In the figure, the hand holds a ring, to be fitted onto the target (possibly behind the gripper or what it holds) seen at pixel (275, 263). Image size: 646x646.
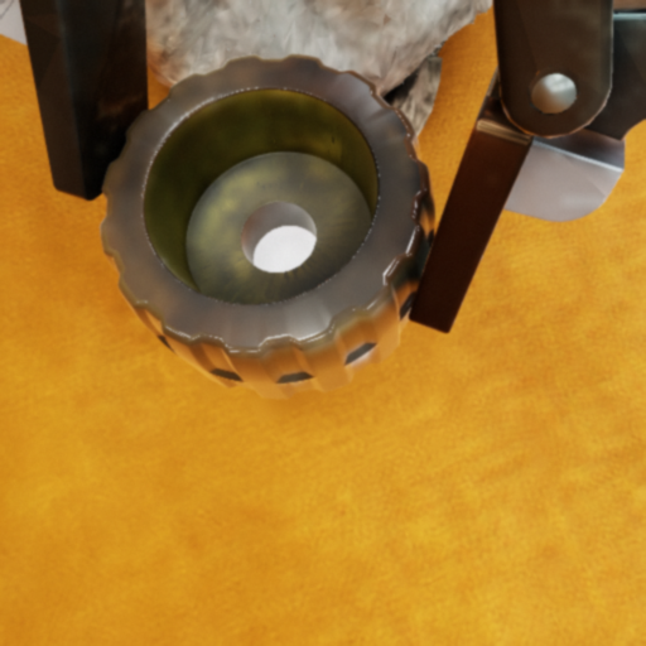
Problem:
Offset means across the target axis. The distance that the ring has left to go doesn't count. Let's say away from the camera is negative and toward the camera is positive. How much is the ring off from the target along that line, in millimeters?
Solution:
+2.0 mm

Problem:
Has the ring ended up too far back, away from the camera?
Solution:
No

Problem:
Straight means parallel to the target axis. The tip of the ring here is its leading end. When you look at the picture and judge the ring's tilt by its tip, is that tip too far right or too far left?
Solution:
The tip is too far right.

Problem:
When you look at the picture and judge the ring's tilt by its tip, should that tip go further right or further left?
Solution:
The tip should go further left.

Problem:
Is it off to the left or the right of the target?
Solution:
right

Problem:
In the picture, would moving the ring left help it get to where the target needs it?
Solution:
Yes

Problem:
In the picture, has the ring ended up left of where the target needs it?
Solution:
No
